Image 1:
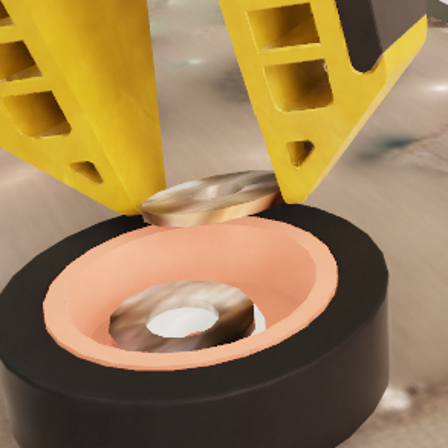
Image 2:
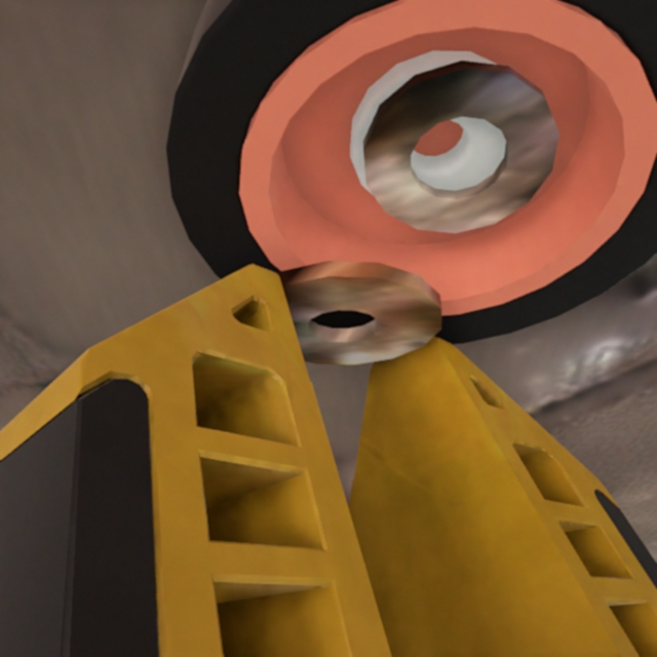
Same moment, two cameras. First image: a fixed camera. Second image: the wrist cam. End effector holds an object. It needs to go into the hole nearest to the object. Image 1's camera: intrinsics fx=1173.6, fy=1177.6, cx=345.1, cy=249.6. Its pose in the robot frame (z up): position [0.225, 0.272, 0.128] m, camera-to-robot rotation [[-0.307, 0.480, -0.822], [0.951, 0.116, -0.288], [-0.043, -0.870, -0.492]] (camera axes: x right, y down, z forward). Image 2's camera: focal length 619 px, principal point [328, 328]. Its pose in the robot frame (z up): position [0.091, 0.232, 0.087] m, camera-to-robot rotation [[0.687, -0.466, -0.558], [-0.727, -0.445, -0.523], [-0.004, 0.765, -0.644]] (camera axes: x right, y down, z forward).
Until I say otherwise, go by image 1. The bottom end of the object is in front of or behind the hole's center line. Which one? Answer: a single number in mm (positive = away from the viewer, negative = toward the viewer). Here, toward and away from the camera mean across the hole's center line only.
22.0

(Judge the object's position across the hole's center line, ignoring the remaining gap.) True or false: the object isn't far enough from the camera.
False

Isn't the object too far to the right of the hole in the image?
Yes

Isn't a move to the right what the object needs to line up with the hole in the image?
No

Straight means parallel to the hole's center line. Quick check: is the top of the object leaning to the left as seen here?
Yes.

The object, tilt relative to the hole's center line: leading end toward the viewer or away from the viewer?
toward
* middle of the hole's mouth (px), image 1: [192, 282]
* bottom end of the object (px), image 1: [219, 203]
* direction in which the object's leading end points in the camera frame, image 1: [0.17, 0.94, 0.29]
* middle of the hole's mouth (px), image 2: [440, 193]
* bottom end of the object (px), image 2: [342, 313]
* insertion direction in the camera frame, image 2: [0.00, -0.76, 0.64]
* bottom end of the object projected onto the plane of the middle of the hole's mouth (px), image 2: [342, 293]
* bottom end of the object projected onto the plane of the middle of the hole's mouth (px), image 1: [221, 222]
